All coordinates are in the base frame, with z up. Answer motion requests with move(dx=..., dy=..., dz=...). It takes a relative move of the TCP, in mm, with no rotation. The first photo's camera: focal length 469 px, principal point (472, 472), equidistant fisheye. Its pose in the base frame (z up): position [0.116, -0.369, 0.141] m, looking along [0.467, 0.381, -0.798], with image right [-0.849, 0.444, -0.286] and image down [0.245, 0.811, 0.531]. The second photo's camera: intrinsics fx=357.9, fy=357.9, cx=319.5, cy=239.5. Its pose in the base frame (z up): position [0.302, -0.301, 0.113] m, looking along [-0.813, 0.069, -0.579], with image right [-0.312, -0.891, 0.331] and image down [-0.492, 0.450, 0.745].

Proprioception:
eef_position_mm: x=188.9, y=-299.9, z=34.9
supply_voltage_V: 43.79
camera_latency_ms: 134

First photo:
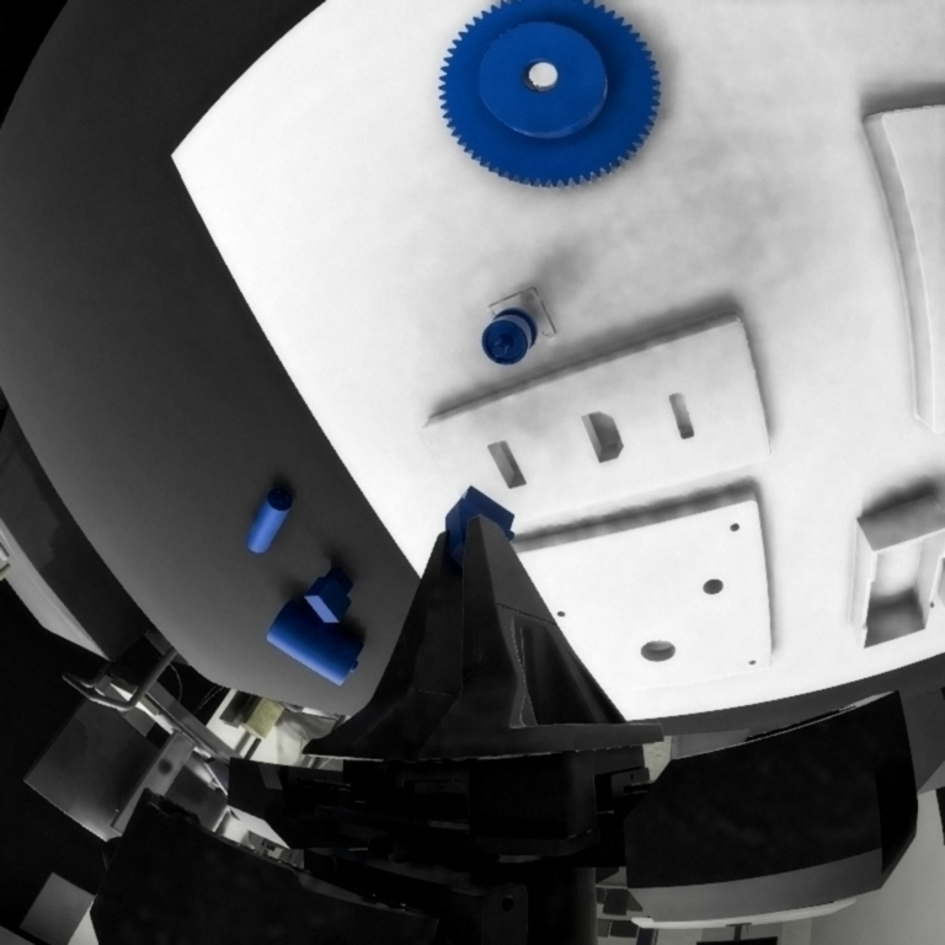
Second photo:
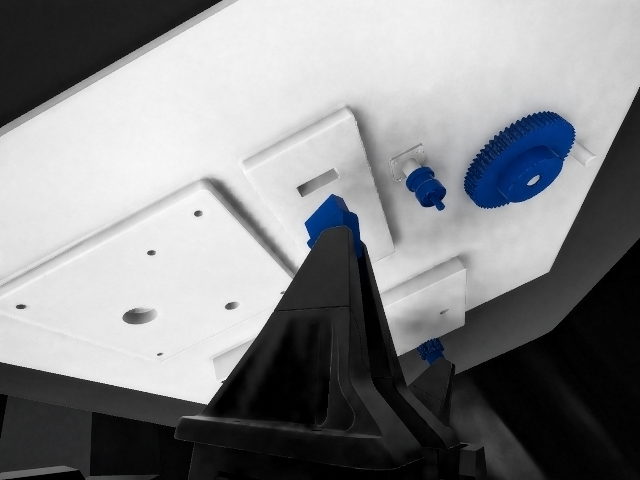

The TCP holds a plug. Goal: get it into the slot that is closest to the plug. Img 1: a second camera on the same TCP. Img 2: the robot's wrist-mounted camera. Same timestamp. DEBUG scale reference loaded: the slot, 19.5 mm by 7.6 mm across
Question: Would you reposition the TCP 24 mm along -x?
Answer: move(dx=-24.0, dy=0.0, dz=0.0)

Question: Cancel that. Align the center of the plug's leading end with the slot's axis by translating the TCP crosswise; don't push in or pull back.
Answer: move(dx=-4.0, dy=-3.5, dz=0.0)

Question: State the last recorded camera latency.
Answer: 134 ms
